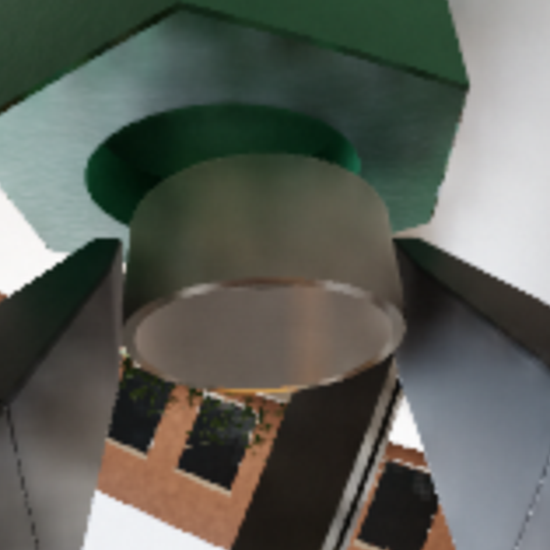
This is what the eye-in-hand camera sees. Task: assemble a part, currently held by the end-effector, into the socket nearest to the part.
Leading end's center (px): (260, 224)
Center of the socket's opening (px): (223, 184)
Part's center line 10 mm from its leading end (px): (262, 284)
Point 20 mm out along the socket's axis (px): (227, 314)
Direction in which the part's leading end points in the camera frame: [0.00, -0.84, 0.54]
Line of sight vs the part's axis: 58°
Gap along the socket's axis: 5 mm
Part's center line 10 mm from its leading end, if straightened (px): (263, 287)
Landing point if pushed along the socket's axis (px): (258, 196)
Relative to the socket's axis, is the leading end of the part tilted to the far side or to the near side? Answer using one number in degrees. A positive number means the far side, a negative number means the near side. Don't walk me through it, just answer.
+6
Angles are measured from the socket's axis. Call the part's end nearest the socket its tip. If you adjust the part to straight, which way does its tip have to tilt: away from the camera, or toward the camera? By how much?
Toward the camera, 6 degrees
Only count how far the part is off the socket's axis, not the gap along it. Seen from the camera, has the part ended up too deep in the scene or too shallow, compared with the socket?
Too deep
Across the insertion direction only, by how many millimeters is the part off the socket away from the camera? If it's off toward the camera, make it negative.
+4 mm
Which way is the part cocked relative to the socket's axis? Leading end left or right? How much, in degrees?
1° right
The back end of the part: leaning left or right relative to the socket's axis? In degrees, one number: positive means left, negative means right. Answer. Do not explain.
+1
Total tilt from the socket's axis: 6°
